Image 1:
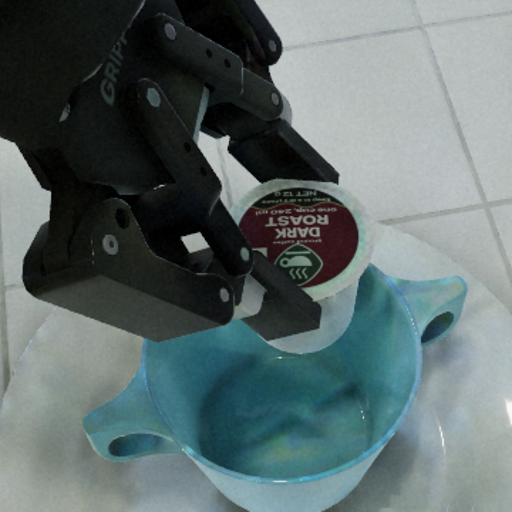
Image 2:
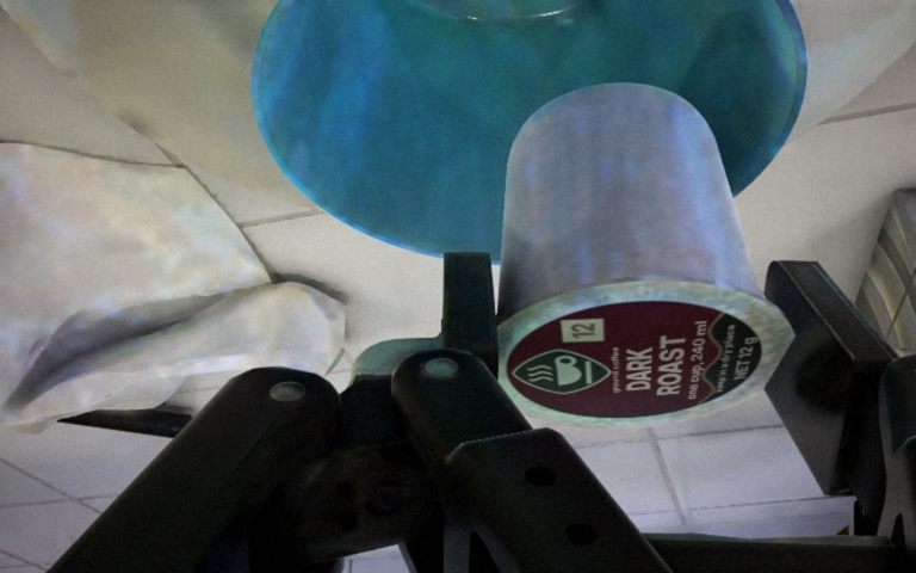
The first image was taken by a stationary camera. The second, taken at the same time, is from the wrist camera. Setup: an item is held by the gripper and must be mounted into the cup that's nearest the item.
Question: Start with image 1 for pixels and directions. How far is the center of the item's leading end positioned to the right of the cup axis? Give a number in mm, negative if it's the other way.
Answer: 7.6
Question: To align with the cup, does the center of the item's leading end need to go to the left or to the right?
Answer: Left
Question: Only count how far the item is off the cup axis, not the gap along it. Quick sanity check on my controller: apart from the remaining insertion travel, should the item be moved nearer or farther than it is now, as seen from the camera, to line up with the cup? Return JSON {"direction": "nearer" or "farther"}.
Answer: {"direction": "nearer"}
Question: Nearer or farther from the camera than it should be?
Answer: farther
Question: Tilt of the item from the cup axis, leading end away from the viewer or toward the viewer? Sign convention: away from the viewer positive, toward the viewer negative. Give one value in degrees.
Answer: -1
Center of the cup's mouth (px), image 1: (280, 350)
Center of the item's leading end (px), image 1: (300, 311)
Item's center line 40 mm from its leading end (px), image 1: (297, 247)
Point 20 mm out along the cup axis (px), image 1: (279, 320)
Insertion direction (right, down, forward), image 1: [0.05, 0.65, 0.76]
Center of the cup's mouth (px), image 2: (524, 121)
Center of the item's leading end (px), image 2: (608, 144)
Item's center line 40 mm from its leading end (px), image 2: (628, 333)
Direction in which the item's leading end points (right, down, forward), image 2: [0.00, -0.85, 0.53]
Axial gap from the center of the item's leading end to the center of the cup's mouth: 0.8 mm
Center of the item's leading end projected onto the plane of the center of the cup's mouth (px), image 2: (608, 141)
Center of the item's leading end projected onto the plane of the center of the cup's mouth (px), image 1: (300, 313)
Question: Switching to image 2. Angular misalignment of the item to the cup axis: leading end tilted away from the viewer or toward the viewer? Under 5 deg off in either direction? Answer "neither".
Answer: neither
